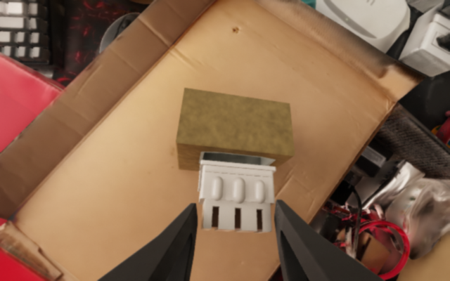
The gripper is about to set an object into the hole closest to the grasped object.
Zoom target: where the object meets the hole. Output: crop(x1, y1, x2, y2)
crop(150, 90, 310, 250)
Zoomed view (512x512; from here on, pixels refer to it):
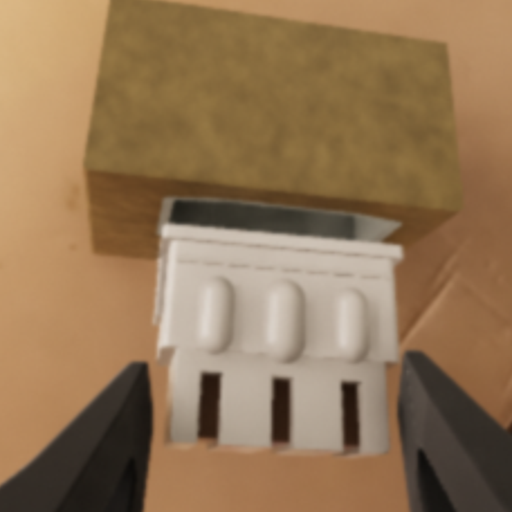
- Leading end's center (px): (274, 252)
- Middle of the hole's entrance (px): (273, 229)
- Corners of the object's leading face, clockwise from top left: (163, 222), (403, 244), (365, 277), (157, 259)
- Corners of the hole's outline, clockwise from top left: (174, 196), (396, 220), (353, 256), (165, 237)
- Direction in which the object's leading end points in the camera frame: [0.04, -0.89, 0.45]
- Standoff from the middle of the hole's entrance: 8.7 mm
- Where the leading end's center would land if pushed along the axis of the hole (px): (275, 209)

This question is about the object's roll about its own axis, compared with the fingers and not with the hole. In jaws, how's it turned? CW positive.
+12°

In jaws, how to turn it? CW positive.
-12°

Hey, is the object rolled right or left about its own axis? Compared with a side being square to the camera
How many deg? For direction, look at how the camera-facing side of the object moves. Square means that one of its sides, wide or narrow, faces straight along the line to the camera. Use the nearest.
Right, 11 degrees

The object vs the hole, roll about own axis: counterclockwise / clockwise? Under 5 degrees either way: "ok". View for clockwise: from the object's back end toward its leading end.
ok

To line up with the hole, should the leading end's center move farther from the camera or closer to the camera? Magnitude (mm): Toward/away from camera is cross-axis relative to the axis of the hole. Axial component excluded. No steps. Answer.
Farther, 11.7 mm

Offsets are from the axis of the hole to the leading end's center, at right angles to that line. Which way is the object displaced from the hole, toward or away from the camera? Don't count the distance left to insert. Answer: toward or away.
toward

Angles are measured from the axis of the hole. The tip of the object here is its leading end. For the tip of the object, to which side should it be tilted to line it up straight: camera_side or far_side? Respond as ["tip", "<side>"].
["tip", "camera_side"]

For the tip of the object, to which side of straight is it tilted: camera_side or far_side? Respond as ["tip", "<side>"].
["tip", "far_side"]
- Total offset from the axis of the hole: 11.7 mm
